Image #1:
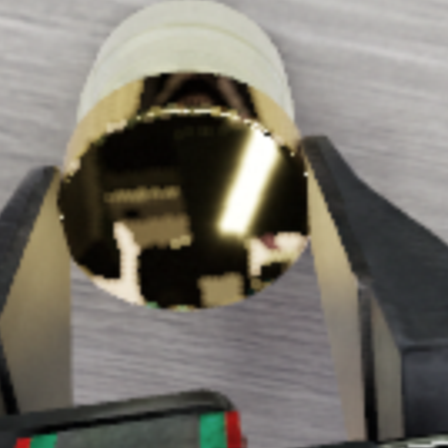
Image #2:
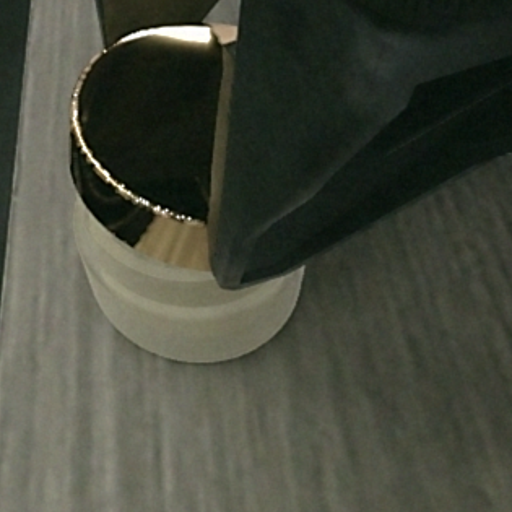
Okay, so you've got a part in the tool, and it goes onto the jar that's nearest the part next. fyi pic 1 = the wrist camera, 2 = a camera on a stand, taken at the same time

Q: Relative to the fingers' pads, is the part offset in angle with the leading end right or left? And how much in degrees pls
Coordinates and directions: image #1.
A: 1° right
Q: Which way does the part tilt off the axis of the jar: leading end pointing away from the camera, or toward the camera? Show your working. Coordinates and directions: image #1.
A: If it were straight, the part would be seen about 25° from end-on
It's seen about 36° from end-on
Its back end leans 36 - 25 = 11° away from the camera, so its leading end points toward the camera
So: Toward
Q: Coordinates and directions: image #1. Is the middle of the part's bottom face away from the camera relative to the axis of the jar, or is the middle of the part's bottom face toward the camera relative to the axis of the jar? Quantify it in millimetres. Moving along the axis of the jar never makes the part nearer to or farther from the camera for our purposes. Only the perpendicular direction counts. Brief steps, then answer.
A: Image #1: leading end at (186, 175), jar at (184, 149)
Image #2: leading end at (197, 158), jar at (182, 181)
Let g be the gap along the axis, d the offset away from image #1's camera, and s the offset to the right in image #1
s ≈ 0.9 mm
In image #1 it looks 5.8 mm out along the axis: 0.39 g + 0.92 d = 5.8
In image #2 it looks 4.7 mm out along the axis: 0.54 g + 0.12 d + 0.83 s = 4.7
Solving: g = 6.5 mm, d = 3.5 mm
So: 3.5 mm away
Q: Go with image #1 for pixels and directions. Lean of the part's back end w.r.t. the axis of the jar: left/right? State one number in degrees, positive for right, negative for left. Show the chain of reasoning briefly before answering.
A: Leading end at (186, 175)
10 mm back along its center line: (187, 202)
If it were straight, that would be at (185, 194)
The difference has a component of 2.4 px right
At about 4.6 px/mm, that's 2.4 / 4.6 = 0.5 mm
Its back end leans asin(0.5 / 10) = 3° that way, so its leading end points left
So: +3
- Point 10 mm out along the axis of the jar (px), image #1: (183, 167)
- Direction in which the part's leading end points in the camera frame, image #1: [-0.08, -0.50, 0.86]
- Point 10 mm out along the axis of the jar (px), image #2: (181, 156)
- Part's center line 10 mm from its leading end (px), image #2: (205, 128)
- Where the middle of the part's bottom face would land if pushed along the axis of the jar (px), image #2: (198, 175)
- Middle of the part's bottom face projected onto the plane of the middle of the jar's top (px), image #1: (187, 163)
